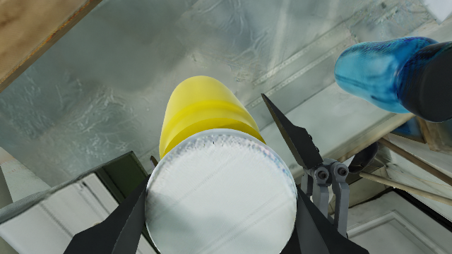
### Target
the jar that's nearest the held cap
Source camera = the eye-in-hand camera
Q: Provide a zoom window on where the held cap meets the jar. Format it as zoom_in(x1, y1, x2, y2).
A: zoom_in(80, 4, 330, 254)
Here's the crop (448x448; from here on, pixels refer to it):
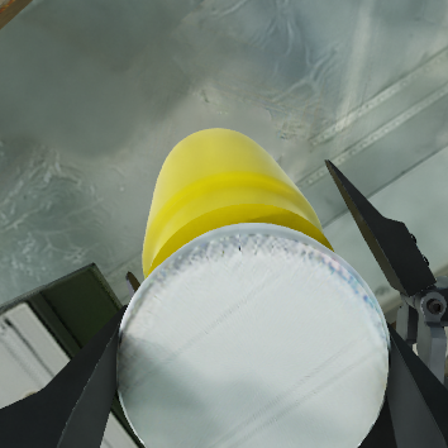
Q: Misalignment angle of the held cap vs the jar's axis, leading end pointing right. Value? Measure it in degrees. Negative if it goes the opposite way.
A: 4
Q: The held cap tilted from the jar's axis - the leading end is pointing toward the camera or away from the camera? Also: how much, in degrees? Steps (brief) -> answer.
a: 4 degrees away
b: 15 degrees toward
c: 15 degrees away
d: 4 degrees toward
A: If it were straight, the held cap would be seen about 36° from end-on
It's seen about 21° from end-on
Its tail end leans 36 - 21 = 15° toward the camera, so its leading end points away from the camera
=> c
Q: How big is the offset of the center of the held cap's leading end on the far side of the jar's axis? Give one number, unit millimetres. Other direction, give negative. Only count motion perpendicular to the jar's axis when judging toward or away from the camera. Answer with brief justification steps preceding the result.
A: Leading end at (253, 337), jar at (246, 298)
Gap along the axis ≈ 11.2 mm
Pushed straight on, it lands at (247, 312)
Its miss has a component of 13.7 px away from the camera
Scale that way ≈ 3.17 px/mm
Offset = 13.7 / 3.17 = 4.3 mm
=> 4.3
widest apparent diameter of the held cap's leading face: 231 px
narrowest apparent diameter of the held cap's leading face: 221 px
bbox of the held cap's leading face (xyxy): [136, 222, 367, 445]
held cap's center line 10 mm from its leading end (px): (254, 353)
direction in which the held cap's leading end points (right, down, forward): [-0.04, -0.10, 0.99]
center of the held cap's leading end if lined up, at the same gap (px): (253, 321)
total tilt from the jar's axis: 16 degrees
